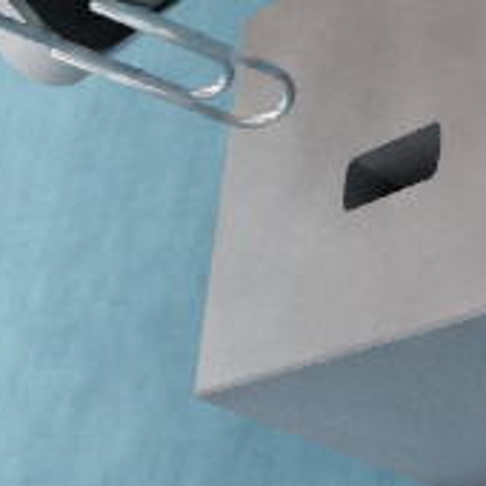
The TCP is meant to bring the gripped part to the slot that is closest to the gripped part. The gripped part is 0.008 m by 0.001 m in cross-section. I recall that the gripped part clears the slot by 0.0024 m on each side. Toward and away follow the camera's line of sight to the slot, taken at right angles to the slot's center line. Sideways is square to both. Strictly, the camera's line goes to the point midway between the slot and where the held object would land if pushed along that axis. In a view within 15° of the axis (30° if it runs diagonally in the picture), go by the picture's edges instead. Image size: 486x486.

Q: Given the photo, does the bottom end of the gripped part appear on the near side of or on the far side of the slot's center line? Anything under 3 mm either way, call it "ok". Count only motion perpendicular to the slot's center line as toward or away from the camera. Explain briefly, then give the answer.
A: Leading end at [287, 111], slot at [390, 167]
Gap along the axis ≈ 12.7 mm
Pushed straight in, it lands at [386, 172]
Its miss has a component of 1.1 px to the far side
Scale that way ≈ 6.26 px/mm
Offset = 1.1 / 6.26 = 0.2 mm
Answer: ok
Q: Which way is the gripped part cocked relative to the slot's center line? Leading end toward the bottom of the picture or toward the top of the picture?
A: up
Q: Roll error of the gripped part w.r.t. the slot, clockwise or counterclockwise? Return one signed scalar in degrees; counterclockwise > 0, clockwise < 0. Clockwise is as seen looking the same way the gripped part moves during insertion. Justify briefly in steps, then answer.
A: Across its leading end, its midline runs from [267, 131] to [308, 89]
Matched to the slot, that would run from [267, 123] to [308, 98]
So it's rolled about 15° counterclockwise
Answer: 15
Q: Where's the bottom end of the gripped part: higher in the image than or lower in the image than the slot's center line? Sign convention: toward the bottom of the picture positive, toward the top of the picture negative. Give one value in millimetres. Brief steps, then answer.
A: Leading end at [287, 111], slot at [390, 167]
Gap along the axis ≈ 12.7 mm
Pushed straight in, it lands at [386, 172]
Its miss has a component of 5.6 px toward the bottom of the picture
Scale that way ≈ 10.74 px/mm
Offset = 5.6 / 10.74 = 0.5 mm
Answer: 0.5
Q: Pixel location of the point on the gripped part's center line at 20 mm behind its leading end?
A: [81, 25]
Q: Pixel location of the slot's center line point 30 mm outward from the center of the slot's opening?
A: [128, 5]
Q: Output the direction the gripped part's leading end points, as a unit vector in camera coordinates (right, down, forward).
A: [0.75, 0.13, 0.64]
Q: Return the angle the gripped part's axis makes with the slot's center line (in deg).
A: 8°
